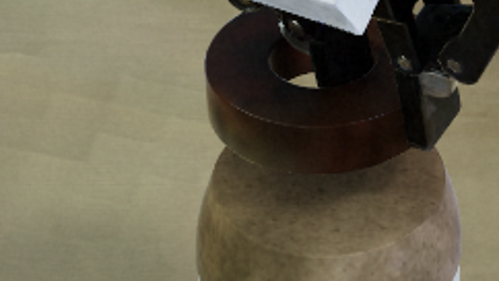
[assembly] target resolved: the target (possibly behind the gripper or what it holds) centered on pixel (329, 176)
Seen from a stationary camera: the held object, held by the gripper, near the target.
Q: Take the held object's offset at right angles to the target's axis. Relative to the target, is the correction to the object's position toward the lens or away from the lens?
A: Toward the lens

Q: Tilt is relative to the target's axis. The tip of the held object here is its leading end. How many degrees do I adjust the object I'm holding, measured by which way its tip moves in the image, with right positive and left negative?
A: -2°

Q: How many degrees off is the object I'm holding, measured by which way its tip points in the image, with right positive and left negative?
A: 2°

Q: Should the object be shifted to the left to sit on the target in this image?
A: No

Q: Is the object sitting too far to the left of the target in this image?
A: Yes

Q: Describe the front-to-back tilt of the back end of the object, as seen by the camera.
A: Leaning away from the camera
